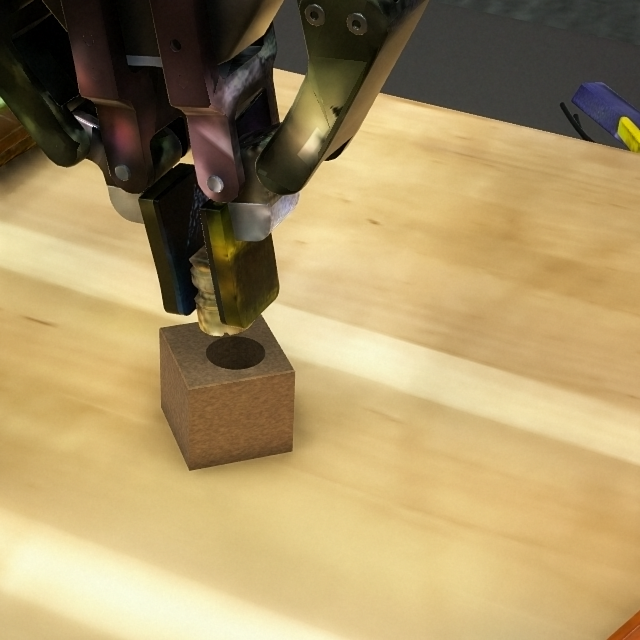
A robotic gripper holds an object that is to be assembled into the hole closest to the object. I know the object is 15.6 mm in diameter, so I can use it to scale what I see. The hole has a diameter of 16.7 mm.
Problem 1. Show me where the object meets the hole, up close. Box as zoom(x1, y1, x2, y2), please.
zoom(160, 290, 280, 410)
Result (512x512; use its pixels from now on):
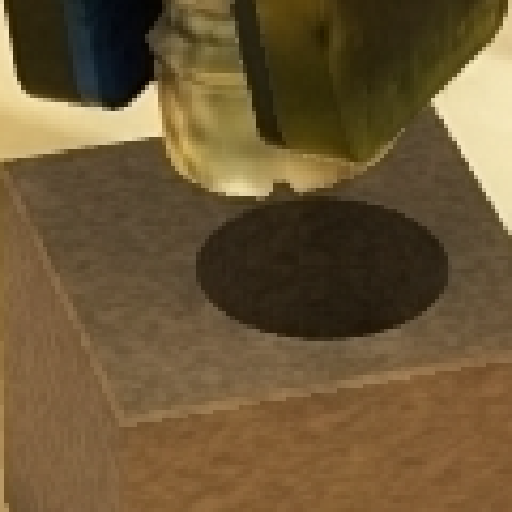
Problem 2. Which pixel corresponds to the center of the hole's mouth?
[322, 267]
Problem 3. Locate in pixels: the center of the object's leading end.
[288, 146]
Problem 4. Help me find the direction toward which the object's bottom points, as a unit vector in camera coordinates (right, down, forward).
[0.12, 0.86, 0.50]
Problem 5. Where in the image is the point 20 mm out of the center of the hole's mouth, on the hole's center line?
[325, 10]
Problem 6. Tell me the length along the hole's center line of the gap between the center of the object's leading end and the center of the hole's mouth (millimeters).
12.4
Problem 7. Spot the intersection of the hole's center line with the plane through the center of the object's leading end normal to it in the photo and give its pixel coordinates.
[324, 109]
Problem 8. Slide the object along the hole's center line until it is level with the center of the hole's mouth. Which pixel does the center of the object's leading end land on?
[287, 306]
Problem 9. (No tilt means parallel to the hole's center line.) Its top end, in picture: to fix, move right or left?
right
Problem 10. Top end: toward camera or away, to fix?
toward
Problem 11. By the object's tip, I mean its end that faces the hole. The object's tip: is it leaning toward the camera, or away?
toward
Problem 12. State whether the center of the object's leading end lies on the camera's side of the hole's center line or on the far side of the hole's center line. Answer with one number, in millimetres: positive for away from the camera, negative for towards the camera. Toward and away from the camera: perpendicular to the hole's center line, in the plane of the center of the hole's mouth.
-4.5
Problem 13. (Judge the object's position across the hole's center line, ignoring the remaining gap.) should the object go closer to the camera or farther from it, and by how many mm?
farther from the camera, 4.5 mm
